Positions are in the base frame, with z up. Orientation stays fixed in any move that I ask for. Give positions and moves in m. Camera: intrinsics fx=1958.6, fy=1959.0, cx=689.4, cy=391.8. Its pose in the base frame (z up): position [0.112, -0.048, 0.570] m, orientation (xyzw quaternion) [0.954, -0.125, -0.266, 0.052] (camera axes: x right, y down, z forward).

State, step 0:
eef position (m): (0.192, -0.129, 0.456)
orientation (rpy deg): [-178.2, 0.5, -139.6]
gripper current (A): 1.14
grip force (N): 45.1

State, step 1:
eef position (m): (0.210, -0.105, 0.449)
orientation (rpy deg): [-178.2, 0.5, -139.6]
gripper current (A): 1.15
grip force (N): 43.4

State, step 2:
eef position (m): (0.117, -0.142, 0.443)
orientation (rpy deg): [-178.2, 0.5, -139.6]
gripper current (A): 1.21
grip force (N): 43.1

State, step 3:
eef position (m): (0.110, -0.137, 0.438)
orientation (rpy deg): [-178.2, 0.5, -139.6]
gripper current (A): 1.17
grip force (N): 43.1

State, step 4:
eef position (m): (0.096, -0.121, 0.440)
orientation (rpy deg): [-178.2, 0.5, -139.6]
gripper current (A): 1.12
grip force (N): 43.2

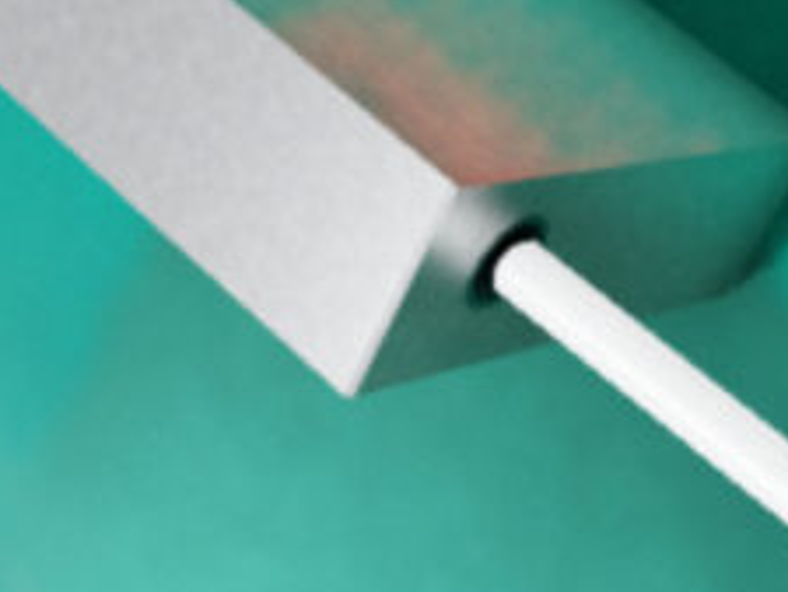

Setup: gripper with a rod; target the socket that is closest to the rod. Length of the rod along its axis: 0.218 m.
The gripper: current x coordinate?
0.096 m

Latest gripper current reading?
1.12 A

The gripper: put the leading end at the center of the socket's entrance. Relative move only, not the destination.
(-0.002, 0.000, -0.002)
